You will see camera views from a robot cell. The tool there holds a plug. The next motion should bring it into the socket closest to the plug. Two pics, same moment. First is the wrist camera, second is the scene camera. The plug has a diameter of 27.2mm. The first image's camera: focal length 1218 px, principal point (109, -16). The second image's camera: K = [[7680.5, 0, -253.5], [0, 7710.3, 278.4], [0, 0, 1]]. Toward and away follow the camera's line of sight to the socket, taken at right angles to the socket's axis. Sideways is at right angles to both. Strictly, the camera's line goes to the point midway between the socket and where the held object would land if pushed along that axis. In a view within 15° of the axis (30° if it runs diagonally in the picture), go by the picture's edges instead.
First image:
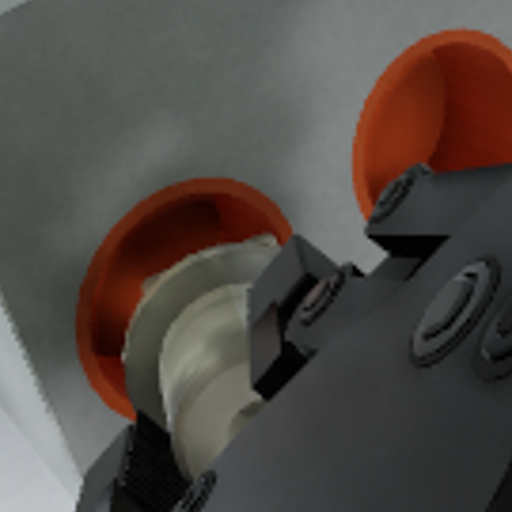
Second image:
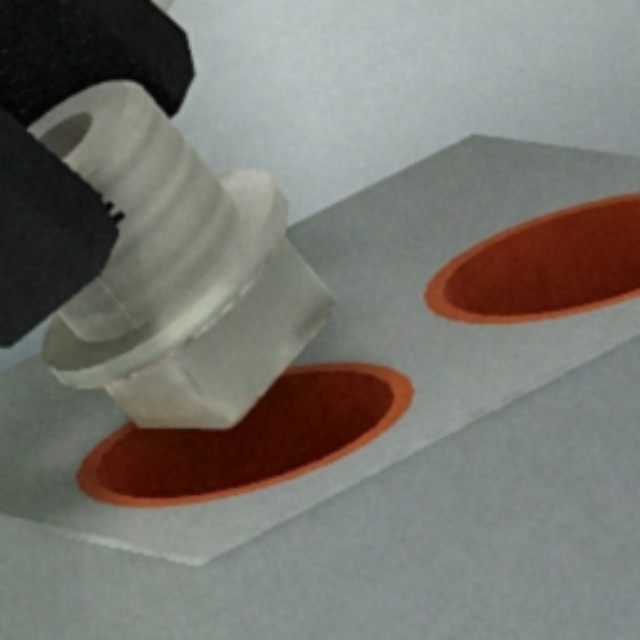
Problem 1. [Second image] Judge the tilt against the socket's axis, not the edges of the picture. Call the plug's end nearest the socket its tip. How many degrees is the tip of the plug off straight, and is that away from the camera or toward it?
5°, away from the camera

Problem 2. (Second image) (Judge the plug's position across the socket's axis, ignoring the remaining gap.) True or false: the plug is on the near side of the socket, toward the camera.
False

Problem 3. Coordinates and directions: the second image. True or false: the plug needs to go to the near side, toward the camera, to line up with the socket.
True

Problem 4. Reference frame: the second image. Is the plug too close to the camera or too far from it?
Too far

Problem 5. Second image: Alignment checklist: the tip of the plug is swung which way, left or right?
right

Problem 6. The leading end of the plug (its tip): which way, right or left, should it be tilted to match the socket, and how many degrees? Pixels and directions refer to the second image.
Left, 22°

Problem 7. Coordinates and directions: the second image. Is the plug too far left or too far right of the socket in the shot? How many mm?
Right, 1 mm

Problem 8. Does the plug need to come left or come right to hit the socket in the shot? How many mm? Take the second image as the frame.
Left, 1 mm

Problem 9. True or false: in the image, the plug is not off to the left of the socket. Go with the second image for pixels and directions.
True

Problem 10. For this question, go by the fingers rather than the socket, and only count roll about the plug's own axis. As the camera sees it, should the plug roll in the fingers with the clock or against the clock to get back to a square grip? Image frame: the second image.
against the clock

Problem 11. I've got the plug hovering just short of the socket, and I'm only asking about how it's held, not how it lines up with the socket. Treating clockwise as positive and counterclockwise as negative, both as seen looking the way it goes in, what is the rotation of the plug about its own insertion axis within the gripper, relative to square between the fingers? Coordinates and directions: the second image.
30°

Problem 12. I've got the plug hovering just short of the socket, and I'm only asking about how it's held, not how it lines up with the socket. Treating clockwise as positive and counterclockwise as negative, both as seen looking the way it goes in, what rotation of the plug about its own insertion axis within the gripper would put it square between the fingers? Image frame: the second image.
-30°
